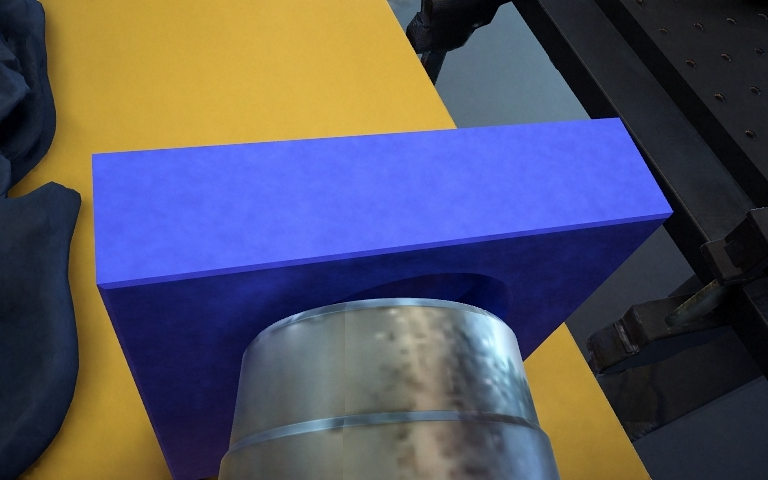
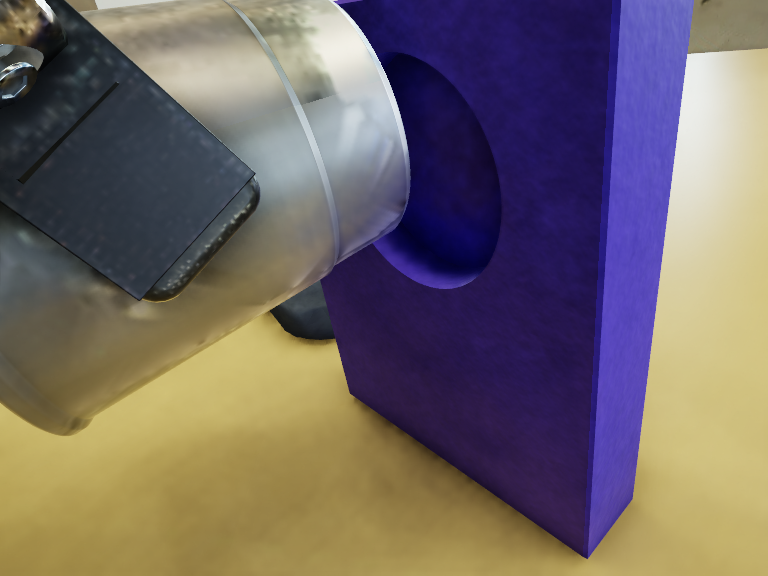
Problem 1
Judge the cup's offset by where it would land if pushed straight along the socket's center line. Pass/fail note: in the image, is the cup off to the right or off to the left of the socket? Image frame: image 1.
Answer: Off to the left

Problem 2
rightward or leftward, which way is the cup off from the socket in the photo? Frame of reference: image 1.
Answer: leftward

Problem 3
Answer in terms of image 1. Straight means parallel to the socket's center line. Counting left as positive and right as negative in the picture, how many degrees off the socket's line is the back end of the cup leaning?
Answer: 11°

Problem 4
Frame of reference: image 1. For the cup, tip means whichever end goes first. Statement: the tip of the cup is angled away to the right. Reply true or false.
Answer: true

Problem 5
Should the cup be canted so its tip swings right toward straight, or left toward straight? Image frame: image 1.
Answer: Left

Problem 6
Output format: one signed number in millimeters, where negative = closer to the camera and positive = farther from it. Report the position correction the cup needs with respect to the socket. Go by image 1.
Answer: 16.3

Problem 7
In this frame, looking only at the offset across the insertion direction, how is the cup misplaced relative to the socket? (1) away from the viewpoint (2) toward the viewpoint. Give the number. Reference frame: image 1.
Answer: 2
